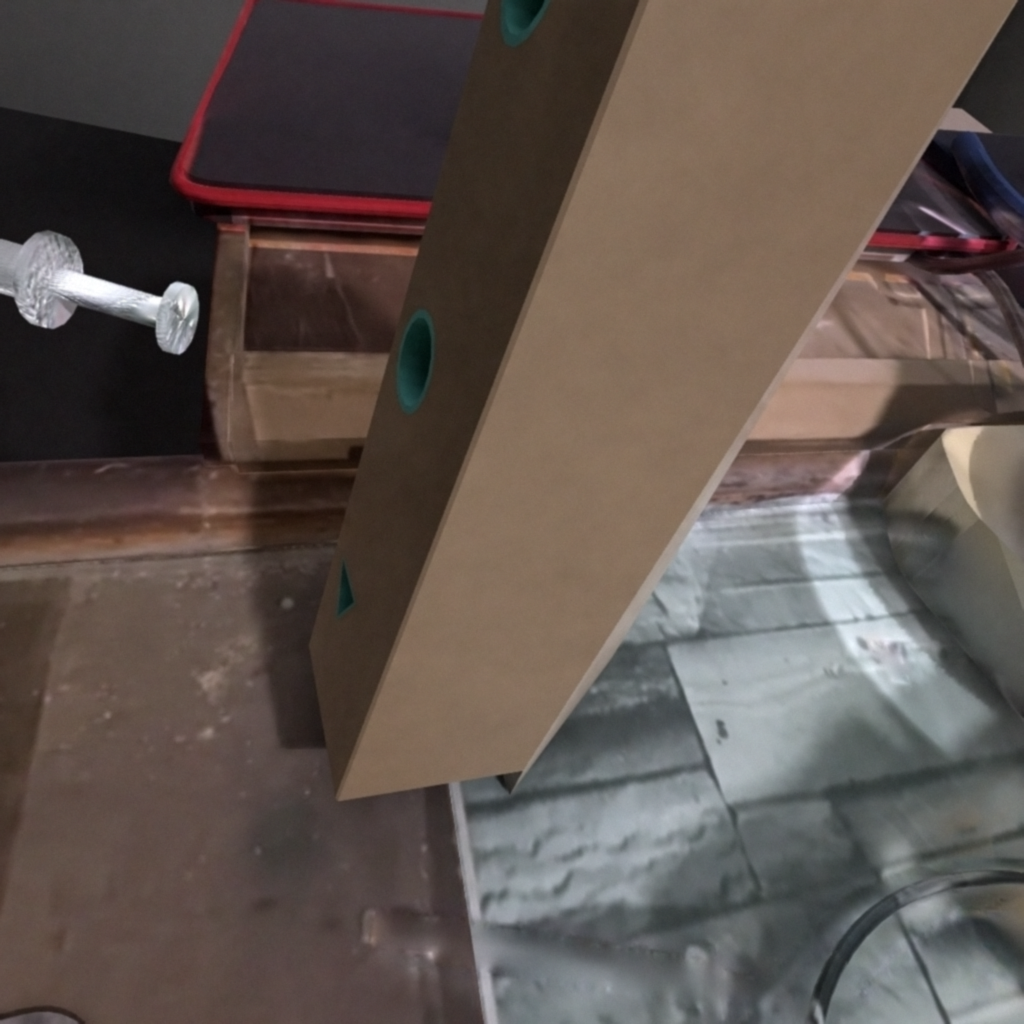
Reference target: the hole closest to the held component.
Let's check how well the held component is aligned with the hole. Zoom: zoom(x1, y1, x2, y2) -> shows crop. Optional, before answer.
zoom(0, 0, 620, 620)
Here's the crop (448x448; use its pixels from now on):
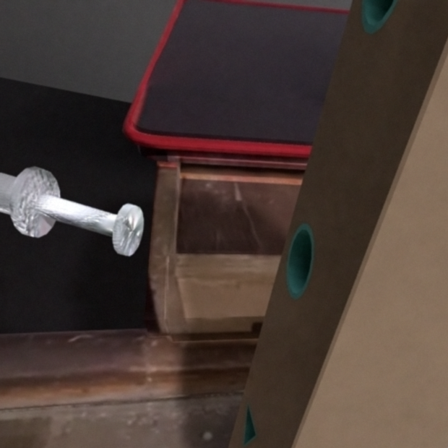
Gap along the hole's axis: 34.8 mm
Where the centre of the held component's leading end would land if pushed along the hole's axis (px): (299, 261)
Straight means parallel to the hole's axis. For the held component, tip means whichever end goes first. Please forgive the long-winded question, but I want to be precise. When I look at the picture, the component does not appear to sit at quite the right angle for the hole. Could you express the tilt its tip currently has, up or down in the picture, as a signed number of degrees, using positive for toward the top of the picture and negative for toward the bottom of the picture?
-6°
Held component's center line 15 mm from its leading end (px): (52, 207)
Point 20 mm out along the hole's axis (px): (210, 245)
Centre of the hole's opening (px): (299, 261)
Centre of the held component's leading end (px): (132, 231)
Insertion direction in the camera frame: [0.87, 0.06, 0.49]
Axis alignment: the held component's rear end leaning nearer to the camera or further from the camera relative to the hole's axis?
Further
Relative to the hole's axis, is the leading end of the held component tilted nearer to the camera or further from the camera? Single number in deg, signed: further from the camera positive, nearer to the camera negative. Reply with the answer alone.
-23
